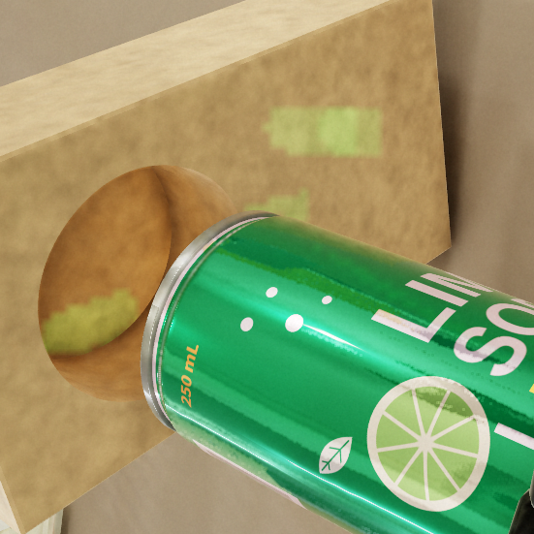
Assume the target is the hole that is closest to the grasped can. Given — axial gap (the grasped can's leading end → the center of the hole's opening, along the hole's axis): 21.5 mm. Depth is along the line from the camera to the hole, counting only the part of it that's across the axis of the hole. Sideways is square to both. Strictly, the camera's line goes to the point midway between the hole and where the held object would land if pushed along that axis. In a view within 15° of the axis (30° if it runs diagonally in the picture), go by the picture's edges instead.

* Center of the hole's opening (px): (152, 285)
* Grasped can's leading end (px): (229, 322)
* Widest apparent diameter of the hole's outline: 249 px
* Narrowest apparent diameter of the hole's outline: 193 px
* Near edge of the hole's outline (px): (55, 240)
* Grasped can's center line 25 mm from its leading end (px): (319, 363)
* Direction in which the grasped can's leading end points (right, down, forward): [-0.82, -0.31, 0.48]
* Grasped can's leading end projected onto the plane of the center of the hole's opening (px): (167, 293)
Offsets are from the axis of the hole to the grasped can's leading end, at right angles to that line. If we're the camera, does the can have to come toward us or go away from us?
toward us
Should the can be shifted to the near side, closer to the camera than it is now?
Yes
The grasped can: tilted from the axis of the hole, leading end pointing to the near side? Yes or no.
Yes
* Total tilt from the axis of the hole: 7.6°
